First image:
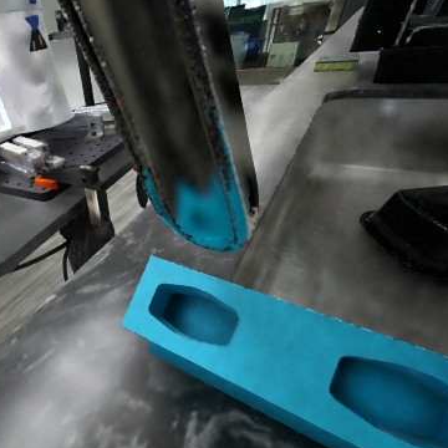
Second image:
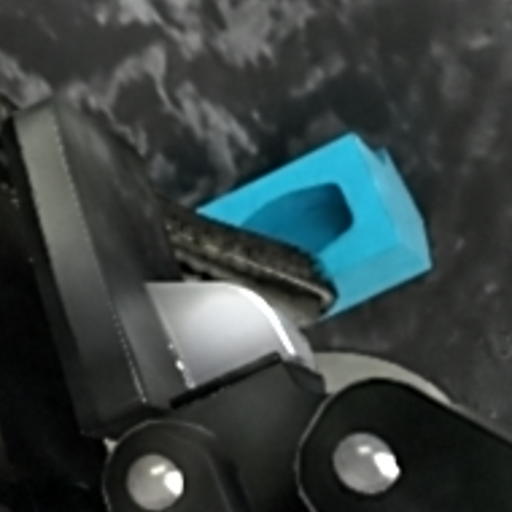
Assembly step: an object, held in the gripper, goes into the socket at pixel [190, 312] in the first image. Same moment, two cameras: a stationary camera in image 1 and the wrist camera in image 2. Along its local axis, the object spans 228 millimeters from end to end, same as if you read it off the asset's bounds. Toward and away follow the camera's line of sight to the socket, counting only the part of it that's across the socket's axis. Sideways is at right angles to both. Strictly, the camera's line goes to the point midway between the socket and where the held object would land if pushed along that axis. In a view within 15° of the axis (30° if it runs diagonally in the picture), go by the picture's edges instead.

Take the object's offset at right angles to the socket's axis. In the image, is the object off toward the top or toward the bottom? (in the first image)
Top
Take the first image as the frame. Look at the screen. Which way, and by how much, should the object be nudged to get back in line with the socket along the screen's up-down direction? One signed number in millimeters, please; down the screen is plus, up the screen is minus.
+18.0 mm
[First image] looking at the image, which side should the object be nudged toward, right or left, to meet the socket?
left
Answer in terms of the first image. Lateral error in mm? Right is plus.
9.2 mm
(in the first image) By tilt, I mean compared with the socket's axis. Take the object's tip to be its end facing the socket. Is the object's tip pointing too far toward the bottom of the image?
No
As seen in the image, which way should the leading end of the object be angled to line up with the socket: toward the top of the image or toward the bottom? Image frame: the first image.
bottom
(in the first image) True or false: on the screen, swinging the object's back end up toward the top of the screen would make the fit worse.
False
